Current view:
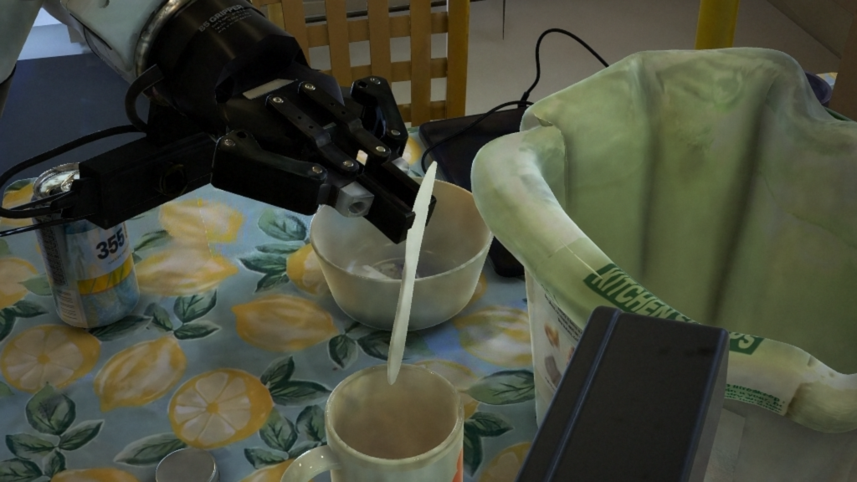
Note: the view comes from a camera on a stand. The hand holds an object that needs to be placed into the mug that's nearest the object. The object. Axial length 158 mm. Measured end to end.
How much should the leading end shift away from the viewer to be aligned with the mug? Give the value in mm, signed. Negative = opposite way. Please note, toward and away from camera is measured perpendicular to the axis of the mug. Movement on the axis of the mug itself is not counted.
-12.9

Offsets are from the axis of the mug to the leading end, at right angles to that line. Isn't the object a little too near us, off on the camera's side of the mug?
No

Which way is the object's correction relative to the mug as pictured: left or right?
Right

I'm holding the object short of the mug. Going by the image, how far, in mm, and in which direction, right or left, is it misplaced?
1.1 mm, left

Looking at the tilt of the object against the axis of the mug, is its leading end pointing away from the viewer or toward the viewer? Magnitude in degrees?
1° away

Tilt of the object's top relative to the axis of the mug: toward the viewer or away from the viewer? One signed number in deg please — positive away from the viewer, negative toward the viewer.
-1

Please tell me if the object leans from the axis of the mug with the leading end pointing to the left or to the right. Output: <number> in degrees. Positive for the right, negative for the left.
-9

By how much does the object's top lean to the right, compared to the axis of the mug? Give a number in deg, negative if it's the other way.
9

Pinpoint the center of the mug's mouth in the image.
[394, 411]

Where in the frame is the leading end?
[391, 384]

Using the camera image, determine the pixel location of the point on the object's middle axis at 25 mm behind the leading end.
[396, 353]

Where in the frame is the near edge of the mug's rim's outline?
[396, 459]

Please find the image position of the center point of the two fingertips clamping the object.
[416, 222]

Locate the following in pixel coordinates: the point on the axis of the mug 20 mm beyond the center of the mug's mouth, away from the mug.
[393, 386]

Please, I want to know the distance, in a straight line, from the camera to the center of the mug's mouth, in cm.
64.3 cm

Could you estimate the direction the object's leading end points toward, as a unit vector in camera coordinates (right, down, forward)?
[-0.14, 0.79, 0.59]

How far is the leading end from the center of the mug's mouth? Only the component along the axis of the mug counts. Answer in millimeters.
9.7 mm

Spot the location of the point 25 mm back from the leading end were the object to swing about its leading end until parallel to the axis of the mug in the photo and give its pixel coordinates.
[389, 352]

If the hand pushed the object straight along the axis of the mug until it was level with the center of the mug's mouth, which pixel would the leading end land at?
[391, 395]
